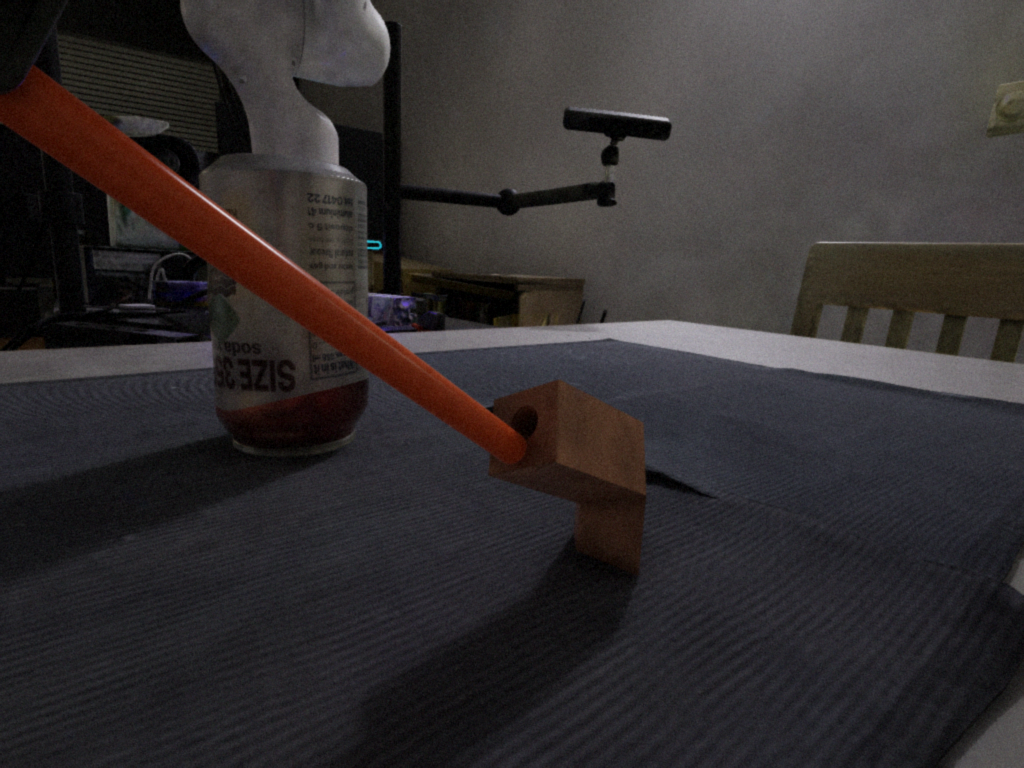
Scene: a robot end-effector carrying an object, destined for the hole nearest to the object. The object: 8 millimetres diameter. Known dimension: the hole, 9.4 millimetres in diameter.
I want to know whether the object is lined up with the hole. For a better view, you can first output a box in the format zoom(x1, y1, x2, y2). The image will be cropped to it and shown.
zoom(390, 380, 560, 550)
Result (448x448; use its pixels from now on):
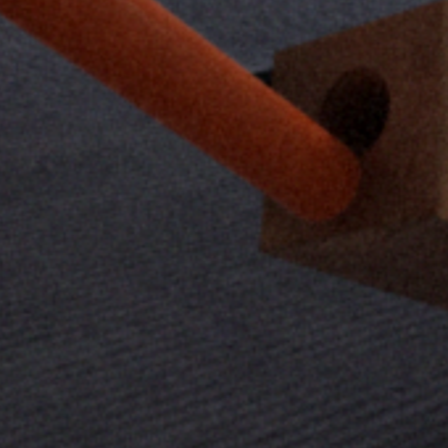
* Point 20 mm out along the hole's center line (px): (198, 49)
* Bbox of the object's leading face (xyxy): [291, 145, 361, 222]
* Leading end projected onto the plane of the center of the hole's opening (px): (335, 187)
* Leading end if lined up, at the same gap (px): (343, 109)

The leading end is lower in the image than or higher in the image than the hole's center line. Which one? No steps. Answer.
Lower

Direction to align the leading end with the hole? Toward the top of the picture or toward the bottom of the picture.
Up
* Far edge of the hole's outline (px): (322, 102)
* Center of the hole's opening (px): (352, 113)

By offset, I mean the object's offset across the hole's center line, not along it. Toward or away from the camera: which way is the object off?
Toward the camera

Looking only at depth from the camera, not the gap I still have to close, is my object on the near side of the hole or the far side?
It's on the near side.
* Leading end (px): (325, 183)
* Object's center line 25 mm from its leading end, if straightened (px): (120, 109)

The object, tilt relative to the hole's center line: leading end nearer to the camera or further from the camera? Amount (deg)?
Further, 5°

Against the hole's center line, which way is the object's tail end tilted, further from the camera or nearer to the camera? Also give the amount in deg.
Nearer, 5°

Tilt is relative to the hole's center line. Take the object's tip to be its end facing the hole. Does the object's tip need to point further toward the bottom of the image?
No
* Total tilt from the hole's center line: 12°
